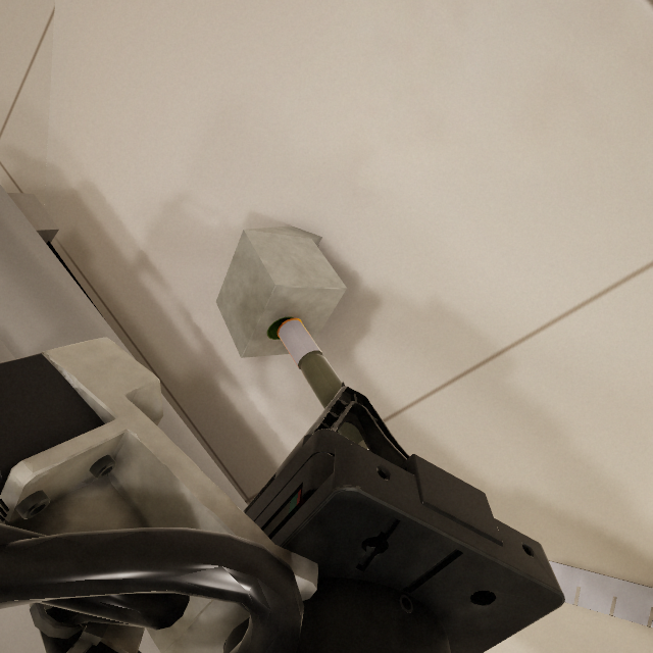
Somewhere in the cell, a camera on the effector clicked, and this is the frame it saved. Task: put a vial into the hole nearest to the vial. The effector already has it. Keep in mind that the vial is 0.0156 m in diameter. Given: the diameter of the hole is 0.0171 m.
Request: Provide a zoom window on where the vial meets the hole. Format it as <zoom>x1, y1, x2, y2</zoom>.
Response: <zoom>230, 280, 360, 410</zoom>
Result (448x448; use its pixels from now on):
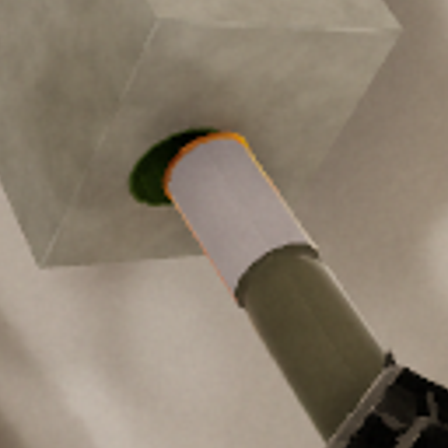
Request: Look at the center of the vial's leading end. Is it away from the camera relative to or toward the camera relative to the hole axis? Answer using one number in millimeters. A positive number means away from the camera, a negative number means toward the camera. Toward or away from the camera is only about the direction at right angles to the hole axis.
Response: 1.3
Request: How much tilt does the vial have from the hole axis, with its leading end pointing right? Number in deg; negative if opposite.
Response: -3
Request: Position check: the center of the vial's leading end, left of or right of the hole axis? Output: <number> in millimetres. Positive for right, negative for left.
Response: 3.6
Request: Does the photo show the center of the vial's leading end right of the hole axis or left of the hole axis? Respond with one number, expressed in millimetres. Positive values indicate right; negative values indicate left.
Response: 3.6
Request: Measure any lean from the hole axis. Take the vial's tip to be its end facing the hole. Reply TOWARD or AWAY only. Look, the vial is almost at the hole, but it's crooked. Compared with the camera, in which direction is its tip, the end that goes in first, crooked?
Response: AWAY
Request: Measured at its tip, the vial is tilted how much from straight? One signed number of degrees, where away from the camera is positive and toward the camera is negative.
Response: +4°
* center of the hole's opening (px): (181, 167)
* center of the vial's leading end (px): (206, 168)
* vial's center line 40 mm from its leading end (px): (321, 345)
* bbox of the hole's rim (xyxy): [132, 130, 228, 203]
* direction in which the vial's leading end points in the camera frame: [-0.48, -0.65, 0.59]
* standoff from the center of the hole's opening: 1.7 mm
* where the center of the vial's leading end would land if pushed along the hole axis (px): (202, 161)
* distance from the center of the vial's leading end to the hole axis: 3.9 mm
